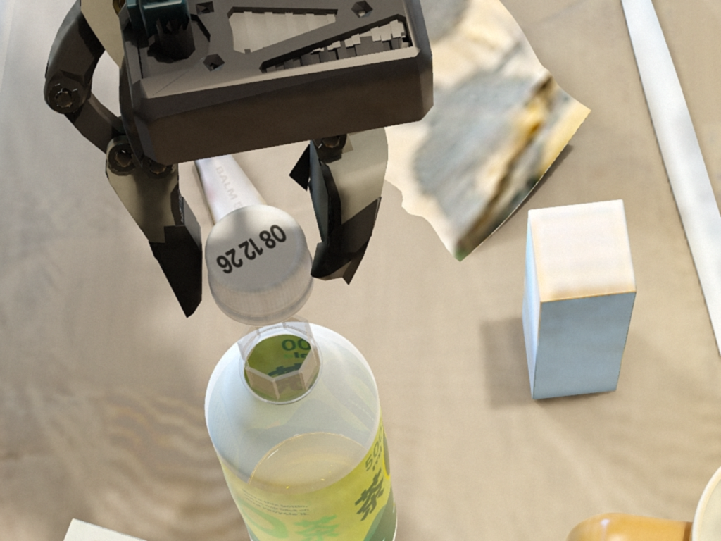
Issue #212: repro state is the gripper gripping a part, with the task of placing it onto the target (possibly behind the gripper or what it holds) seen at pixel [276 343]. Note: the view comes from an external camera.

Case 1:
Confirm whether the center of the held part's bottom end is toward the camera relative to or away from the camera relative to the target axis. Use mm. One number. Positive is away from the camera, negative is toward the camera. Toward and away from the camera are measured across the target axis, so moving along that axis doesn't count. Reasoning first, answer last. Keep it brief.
Lower end at (262, 280), target at (276, 343)
Gap along the axis ≈ 57.8 mm
Pushed straight on, it lands at (281, 352)
Its miss has a component of 9.1 px toward the camera
Scale that way ≈ 2.76 px/mm
Offset = 9.1 / 2.76 = 3.3 mm
Answer: -3.3
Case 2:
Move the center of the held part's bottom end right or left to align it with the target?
left
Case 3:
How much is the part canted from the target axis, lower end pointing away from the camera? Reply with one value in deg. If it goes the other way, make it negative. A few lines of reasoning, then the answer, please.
Lower end at (262, 280)
20 mm back along its center line: (255, 248)
If it were straight, that would be at (255, 252)
The difference has a component of 4.1 px away from the camera
At about 3.05 px/mm, that's 4.1 / 3.05 = 1.3 mm
Its rear end leans asin(1.3 / 20) = 4° that way, so its lower end points toward the camera
Answer: -4
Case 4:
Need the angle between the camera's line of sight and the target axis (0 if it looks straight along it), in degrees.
23 deg
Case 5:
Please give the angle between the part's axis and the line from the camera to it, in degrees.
29 deg
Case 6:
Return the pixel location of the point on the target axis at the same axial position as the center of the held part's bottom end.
(257, 272)
